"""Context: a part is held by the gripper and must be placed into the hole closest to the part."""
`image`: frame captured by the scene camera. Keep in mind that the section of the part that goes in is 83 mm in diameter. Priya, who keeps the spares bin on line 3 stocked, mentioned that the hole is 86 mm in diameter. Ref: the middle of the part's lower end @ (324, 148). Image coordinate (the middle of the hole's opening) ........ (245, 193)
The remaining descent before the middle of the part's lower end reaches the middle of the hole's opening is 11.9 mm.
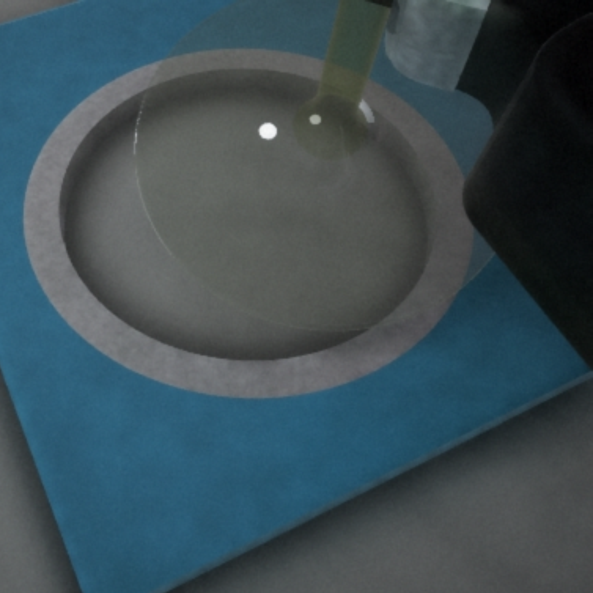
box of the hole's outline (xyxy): [60, 68, 435, 360]
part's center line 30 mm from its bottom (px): (348, 61)
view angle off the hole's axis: 40.8°
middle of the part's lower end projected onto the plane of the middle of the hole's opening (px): (316, 184)

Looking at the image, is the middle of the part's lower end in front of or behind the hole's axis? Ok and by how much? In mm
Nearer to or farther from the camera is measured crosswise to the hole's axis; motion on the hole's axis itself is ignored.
behind, 5.4 mm

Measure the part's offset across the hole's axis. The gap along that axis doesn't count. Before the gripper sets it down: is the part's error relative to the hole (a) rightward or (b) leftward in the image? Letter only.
a

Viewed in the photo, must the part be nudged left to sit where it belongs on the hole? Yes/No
Yes

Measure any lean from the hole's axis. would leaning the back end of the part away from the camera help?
yes
